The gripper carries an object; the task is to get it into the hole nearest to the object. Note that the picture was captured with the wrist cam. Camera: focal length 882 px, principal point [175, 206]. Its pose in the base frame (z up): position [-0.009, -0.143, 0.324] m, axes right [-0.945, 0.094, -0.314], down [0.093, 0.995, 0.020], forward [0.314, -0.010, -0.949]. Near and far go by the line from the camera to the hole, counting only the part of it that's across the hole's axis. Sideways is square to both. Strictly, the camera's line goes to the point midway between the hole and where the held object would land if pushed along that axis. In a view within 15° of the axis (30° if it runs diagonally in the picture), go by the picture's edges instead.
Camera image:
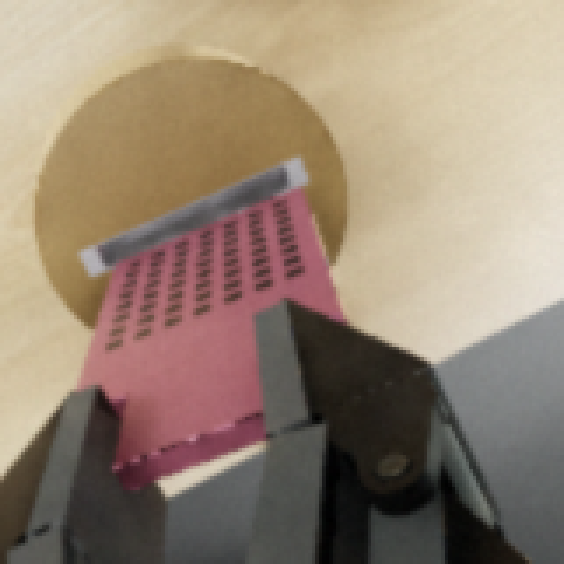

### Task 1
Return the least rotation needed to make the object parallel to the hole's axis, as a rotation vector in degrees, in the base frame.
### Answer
[-1, -9, 3]

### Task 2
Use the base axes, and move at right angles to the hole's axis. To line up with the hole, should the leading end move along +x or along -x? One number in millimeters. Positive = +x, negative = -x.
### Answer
+2.8

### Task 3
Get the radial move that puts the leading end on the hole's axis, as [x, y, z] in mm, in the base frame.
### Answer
[2.8, -1.8, 1.8]

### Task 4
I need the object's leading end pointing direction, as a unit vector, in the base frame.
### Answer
[0.23, -0.30, -0.93]

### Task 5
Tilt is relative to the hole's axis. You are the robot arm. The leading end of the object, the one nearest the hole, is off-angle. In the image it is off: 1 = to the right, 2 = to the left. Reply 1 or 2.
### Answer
1

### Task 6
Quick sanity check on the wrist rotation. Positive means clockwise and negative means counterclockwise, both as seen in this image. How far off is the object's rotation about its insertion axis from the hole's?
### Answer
-2°

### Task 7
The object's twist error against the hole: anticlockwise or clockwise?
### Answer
The twist error is anticlockwise.
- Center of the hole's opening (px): [194, 217]
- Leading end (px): [210, 229]
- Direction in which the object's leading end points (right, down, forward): [0.05, -0.29, 0.95]
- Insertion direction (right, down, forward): [-0.12, -0.28, 0.95]

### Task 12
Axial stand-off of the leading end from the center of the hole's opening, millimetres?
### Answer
Can't tell exactly from this far: about 0 to 12 mm. A closer look would help.
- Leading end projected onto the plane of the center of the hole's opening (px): [206, 222]
